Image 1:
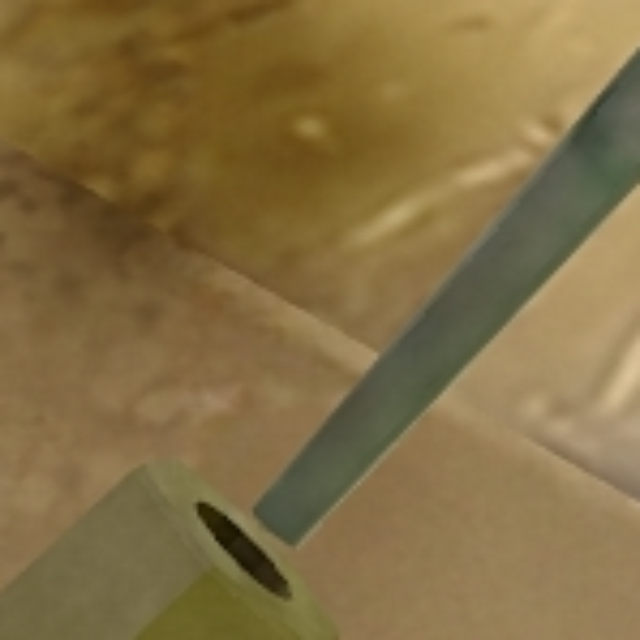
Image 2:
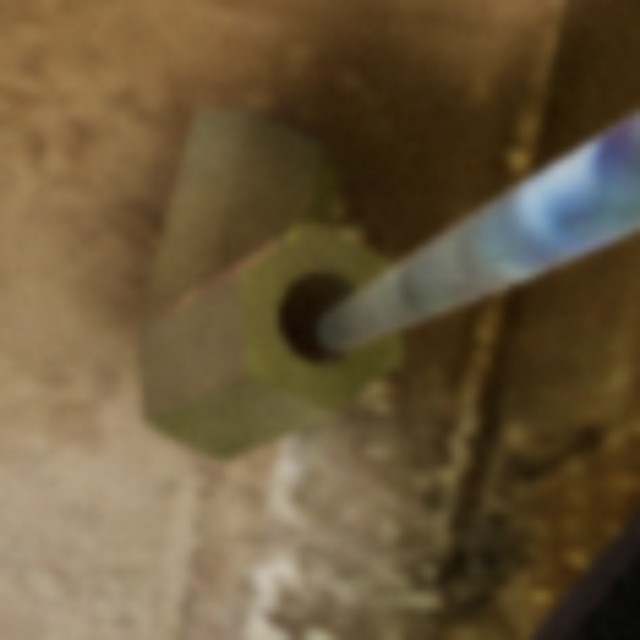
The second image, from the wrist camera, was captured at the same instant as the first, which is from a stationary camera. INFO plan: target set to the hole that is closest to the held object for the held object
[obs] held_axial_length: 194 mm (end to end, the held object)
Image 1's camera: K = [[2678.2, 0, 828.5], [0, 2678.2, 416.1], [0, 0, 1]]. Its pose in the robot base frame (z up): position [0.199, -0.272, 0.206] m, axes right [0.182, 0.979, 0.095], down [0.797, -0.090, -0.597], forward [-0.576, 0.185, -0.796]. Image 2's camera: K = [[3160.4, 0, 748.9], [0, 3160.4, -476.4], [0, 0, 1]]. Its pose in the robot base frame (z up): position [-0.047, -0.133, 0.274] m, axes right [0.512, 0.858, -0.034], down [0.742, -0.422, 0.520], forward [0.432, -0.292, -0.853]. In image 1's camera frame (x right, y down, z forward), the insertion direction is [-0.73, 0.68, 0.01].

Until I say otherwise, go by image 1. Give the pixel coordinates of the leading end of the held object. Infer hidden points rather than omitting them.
(274, 528)
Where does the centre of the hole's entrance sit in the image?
(244, 550)
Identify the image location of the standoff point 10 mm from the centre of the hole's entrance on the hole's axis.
(368, 435)
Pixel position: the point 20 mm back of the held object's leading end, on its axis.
(499, 272)
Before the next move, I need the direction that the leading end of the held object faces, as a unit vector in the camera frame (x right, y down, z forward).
[-0.66, 0.75, 0.05]
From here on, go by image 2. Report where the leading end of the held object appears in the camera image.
(336, 330)
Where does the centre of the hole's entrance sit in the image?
(321, 317)
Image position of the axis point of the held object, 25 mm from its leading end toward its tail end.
(412, 292)
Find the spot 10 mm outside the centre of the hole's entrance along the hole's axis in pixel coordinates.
(360, 298)
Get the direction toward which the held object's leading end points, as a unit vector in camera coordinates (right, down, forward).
[-0.36, 0.34, 0.87]
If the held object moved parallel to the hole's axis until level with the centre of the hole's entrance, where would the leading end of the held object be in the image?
(327, 334)
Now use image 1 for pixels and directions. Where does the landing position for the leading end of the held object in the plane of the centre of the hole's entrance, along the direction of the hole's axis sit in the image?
(243, 557)
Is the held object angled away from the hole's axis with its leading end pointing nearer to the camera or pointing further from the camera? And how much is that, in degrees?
Further, 1°
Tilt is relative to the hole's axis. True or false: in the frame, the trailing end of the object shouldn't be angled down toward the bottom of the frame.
False
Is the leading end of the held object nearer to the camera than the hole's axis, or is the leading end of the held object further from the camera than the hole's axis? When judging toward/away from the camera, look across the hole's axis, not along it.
Nearer
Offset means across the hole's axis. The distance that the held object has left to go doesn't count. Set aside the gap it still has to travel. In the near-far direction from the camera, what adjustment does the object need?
Move it farther from the camera.
